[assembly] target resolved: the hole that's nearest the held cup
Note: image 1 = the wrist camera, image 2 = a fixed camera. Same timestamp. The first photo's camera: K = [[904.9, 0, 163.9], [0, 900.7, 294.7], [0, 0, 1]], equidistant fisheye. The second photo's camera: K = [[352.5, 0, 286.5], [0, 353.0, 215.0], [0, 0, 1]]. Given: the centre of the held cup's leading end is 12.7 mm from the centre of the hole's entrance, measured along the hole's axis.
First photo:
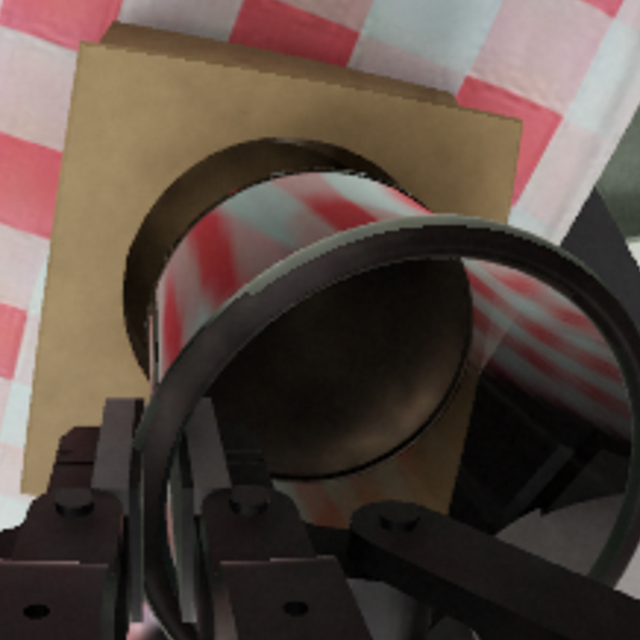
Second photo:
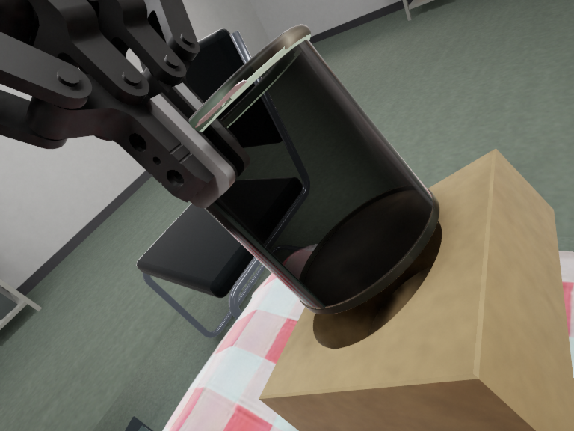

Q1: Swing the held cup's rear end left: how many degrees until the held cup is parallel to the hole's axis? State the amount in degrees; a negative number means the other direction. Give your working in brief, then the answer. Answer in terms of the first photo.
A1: Leading end at (313, 330)
50 mm back along its center line: (358, 403)
If it were straight, that would be at (363, 376)
The difference has a component of 4.1 px left
At about 4.79 px/mm, that's 4.1 / 4.79 = 0.9 mm
Its rear end leans asin(0.9 / 50) = 1° that way, so its leading end points right
Answer: -1
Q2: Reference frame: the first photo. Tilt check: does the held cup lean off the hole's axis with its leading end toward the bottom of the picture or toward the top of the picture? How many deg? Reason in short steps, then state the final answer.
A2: Leading end at (313, 330)
50 mm back along its center line: (358, 403)
If it were straight, that would be at (363, 376)
The difference has a component of 27.3 px toward the bottom of the picture
At about 4.8 px/mm, that's 27.3 / 4.8 = 5.7 mm
Its rear end leans asin(5.7 / 50) = 7° that way, so its leading end points toward the top of the picture
Answer: Up, 7°
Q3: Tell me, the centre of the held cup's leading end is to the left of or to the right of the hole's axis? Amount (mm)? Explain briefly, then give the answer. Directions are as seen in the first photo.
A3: Leading end at (313, 330), hole at (285, 297)
Gap along the axis ≈ 12.7 mm
Pushed straight in, it lands at (304, 321)
Its miss has a component of 18.9 px right
Scale that way ≈ 3.69 px/mm
Offset = 18.9 / 3.69 = 5.1 mm
Answer: Right, 5.1 mm
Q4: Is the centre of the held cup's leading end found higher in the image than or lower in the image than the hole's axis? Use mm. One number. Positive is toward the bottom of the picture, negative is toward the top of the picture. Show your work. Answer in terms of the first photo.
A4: Leading end at (313, 330), hole at (285, 297)
Gap along the axis ≈ 12.7 mm
Pushed straight in, it lands at (304, 321)
Its miss has a component of 23.7 px toward the bottom of the picture
Scale that way ≈ 3.7 px/mm
Offset = 23.7 / 3.7 = 6.4 mm
Answer: 6.4
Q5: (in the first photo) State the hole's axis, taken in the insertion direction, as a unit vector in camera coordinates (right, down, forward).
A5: [-0.04, -0.15, 0.99]
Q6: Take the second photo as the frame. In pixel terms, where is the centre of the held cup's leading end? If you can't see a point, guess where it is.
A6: (363, 247)
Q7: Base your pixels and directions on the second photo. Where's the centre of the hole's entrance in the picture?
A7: (370, 275)
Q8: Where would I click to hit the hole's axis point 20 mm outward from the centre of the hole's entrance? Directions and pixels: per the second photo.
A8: (342, 250)
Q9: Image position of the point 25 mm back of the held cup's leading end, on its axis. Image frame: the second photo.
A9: (332, 212)
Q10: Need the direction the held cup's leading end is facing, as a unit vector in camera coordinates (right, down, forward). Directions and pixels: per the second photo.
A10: [0.67, 0.71, 0.22]
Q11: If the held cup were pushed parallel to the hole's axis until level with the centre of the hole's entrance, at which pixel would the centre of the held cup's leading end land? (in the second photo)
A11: (381, 263)
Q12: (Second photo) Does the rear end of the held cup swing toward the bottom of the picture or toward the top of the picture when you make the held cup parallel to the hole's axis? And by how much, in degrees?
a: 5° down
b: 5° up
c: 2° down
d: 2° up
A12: a
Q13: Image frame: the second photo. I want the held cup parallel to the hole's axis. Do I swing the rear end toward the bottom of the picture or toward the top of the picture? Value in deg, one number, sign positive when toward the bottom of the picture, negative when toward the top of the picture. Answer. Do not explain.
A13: 5
